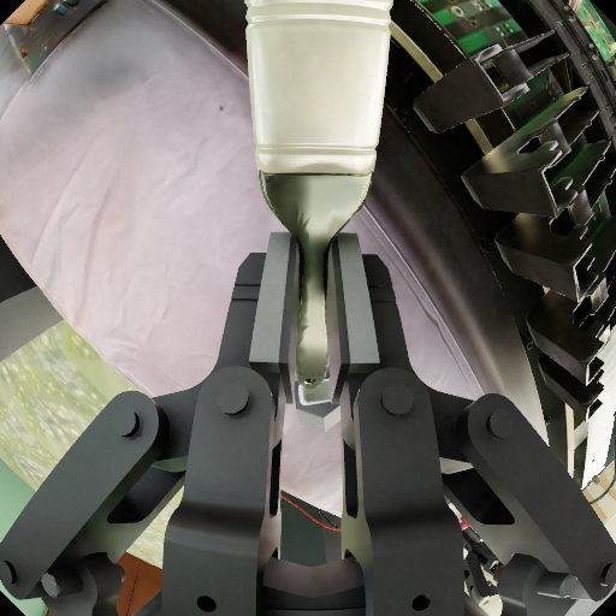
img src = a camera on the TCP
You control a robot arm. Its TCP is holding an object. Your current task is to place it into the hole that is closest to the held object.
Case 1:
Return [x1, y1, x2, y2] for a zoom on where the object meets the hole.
[250, 300, 380, 430]
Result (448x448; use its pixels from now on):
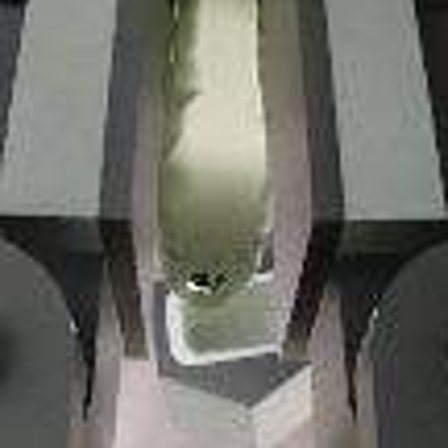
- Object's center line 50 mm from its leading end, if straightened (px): [170, 65]
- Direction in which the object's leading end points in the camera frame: [0.00, 0.62, 0.79]
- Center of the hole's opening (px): [238, 316]
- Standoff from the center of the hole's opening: 1.7 mm
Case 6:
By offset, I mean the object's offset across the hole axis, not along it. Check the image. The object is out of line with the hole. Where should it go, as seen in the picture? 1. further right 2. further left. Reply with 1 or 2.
1
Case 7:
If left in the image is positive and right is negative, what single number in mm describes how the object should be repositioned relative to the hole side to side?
-3.8 mm
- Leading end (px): [206, 291]
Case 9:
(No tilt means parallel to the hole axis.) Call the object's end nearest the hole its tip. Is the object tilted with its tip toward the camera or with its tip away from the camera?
It's tilted 4° with its tip away from the camera.
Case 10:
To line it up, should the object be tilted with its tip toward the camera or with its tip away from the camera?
Tilt it 4° with its tip toward the camera.
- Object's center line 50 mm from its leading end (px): [211, 89]
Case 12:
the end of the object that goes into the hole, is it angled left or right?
left
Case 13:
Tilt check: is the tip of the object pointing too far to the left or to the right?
left
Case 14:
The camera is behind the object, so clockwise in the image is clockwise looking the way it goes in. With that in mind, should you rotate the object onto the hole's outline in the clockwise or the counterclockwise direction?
Rotate it in the counterclockwise direction.
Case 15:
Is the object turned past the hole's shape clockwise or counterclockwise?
clockwise
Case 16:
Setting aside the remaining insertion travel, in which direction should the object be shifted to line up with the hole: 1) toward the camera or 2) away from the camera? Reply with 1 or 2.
1
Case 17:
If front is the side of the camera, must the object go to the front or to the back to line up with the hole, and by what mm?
To the front, 3.9 mm.
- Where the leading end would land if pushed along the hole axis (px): [207, 296]
